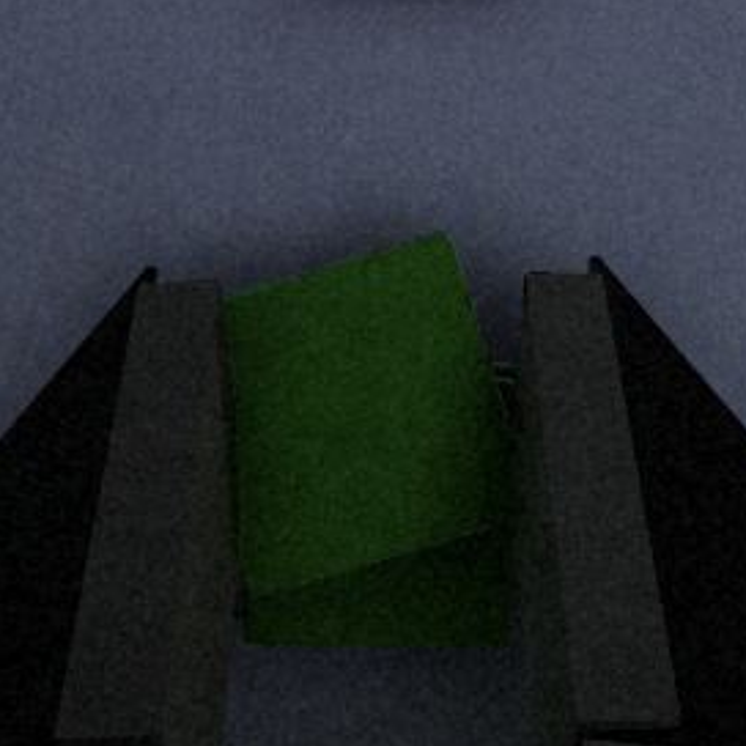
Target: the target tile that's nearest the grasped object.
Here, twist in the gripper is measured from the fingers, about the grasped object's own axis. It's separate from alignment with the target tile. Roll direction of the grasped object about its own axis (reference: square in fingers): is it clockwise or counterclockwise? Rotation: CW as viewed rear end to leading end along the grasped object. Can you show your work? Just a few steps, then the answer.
Across its leading end, its midline runs from (206, 450) to (491, 365)
Square in the fingers, that would run from (198, 410) to (498, 405)
So it's rolled about 16° counterclockwise
=> counterclockwise

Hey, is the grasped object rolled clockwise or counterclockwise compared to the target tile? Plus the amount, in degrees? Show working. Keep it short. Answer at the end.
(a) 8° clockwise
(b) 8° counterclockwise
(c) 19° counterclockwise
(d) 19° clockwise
Across its leading end, its midline runs from (206, 450) to (491, 365)
Matched to the target tile, that would run from (198, 403) to (497, 413)
So it's rolled about 19° counterclockwise
=> c

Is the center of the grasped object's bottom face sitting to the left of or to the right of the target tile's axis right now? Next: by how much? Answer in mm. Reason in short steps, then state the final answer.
Leading end at (348, 408), target tile at (380, 512)
Gap along the axis ≈ 16.5 mm
Pushed straight on, it lands at (350, 380)
Its miss has a component of 30.4 px left
Scale that way ≈ 10.3 px/mm
Offset = 30.4 / 10.3 = 3.0 mm
=> left, 3.0 mm

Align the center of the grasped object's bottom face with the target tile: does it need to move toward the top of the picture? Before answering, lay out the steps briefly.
Leading end at (348, 408), target tile at (380, 512)
Gap along the axis ≈ 16.5 mm
Pushed straight on, it lands at (350, 380)
Its miss has a component of 131.6 px toward the top of the picture
Scale that way ≈ 10.44 px/mm
Offset = 131.6 / 10.44 = 12.6 mm
=> no

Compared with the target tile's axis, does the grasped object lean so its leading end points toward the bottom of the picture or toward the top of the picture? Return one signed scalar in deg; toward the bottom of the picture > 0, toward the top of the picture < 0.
-13

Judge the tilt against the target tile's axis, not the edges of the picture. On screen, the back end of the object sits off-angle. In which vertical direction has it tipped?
Down

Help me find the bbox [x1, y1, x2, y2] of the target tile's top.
[240, 372, 517, 651]

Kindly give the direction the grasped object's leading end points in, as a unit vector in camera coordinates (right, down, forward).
[-0.02, -0.15, 0.99]

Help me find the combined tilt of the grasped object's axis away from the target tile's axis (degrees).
13°
